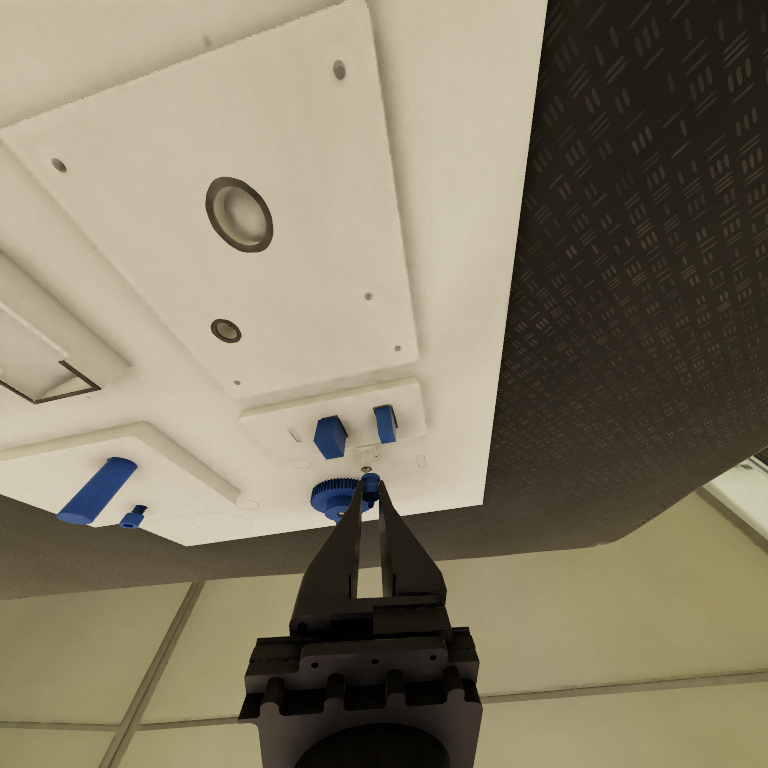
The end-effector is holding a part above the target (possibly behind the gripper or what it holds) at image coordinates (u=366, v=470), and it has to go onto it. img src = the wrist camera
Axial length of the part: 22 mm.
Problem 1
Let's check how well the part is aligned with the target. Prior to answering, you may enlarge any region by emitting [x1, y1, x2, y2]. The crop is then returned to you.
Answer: [330, 440, 430, 540]
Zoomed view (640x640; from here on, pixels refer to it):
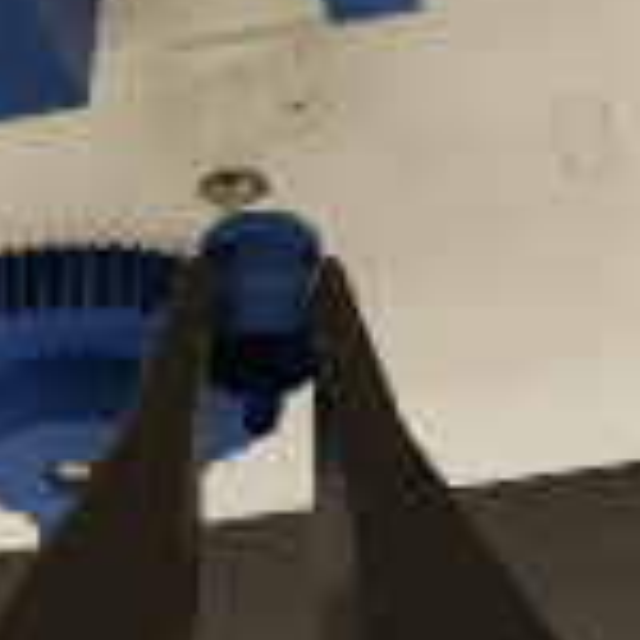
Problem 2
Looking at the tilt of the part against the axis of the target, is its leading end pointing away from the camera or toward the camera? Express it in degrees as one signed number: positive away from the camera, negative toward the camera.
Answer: 7
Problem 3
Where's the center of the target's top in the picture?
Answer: [233, 193]
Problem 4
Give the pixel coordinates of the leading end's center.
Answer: [260, 245]
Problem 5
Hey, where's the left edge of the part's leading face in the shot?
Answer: [198, 246]
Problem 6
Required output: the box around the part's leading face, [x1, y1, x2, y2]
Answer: [198, 206, 322, 283]
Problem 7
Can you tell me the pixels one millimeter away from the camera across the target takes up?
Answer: 4.4
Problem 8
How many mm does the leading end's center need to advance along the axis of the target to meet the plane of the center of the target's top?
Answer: 5.4 mm
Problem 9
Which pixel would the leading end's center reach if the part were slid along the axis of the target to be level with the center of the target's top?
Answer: [260, 202]
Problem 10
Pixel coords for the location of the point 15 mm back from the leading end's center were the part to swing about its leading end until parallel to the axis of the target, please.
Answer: [261, 374]
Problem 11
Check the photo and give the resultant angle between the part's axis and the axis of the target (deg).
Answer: 7
